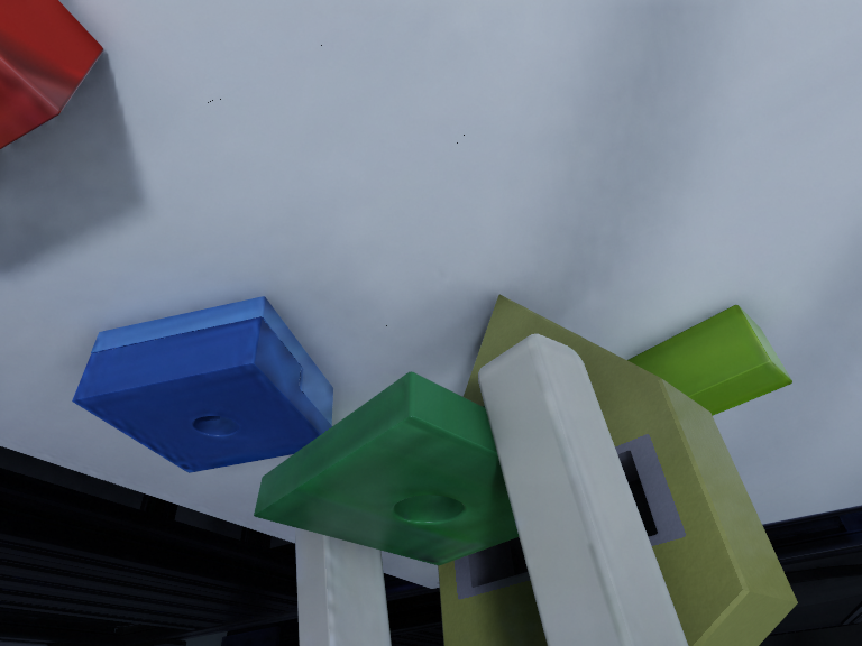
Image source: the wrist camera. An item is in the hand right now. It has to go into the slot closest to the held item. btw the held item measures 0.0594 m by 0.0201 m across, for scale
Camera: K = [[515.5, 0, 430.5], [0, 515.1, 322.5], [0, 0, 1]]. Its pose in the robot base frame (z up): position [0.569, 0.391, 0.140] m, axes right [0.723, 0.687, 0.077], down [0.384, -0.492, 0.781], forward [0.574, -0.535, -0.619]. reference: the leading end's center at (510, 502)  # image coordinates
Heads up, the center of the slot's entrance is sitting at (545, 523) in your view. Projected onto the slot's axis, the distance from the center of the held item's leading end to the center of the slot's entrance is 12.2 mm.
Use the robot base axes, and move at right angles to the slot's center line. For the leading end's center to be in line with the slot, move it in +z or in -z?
+z
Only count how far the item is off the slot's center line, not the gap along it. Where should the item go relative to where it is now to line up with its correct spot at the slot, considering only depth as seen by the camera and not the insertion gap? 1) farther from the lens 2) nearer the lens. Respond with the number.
2
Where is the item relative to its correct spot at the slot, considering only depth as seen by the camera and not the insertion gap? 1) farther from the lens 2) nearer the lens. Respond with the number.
1
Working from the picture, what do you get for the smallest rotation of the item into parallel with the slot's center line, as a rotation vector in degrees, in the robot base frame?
[0, 5, -2]
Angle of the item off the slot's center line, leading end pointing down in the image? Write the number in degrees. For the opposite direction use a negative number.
3
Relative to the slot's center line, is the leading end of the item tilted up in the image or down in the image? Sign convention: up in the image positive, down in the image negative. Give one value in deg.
-3
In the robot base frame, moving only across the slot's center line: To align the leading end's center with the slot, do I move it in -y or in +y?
+y
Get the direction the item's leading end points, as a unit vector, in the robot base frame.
[1.00, 0.04, 0.09]
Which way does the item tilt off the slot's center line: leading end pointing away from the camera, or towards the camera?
Towards
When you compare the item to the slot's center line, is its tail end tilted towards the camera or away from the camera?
Away
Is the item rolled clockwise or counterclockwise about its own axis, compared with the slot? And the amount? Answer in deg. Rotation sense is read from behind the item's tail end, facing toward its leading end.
0°
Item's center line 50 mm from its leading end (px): (362, 445)
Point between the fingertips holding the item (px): (415, 424)
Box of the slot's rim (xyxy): [463, 449, 658, 587]
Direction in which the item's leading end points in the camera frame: [0.75, 0.43, 0.50]
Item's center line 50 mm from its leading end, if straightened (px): (366, 460)
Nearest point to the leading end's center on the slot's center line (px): (518, 516)
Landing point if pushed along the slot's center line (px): (536, 509)
